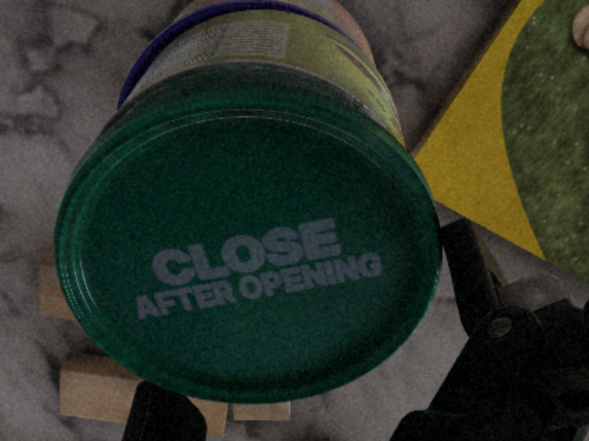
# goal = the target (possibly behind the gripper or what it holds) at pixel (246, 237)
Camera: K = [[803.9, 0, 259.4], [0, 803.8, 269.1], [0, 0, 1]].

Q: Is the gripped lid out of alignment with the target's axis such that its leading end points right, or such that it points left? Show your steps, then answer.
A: Leading end at (248, 255)
10 mm back along its center line: (247, 282)
If it were straight, that would be at (245, 275)
The difference has a component of 3.6 px right
At about 4.54 px/mm, that's 3.6 / 4.54 = 0.8 mm
Its tail end leans asin(0.8 / 10) = 5° that way, so its leading end points left
Answer: Left
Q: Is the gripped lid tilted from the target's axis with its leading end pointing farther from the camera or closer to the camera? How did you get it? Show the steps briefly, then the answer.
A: If it were straight, the gripped lid would be seen about 27° from end-on
It's seen about 38° from end-on
Its tail end leans 38 - 27 = 11° farther from the camera, so its leading end points closer to the camera
Answer: Closer
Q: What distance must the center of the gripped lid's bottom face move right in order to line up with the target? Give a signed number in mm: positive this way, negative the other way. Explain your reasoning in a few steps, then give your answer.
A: Leading end at (248, 255), target at (246, 237)
Gap along the axis ≈ 10.5 mm
Pushed straight on, it lands at (251, 235)
Its miss has a component of 4.9 px right
Scale that way ≈ 4.12 px/mm
Offset = 4.9 / 4.12 = 1.2 mm
Answer: -1.2
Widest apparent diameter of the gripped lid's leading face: 381 px
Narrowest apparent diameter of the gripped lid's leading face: 304 px
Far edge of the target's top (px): (222, 379)
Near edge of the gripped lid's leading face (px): (281, 82)
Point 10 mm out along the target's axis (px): (243, 255)
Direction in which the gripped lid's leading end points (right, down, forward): [0.01, -0.62, 0.78]
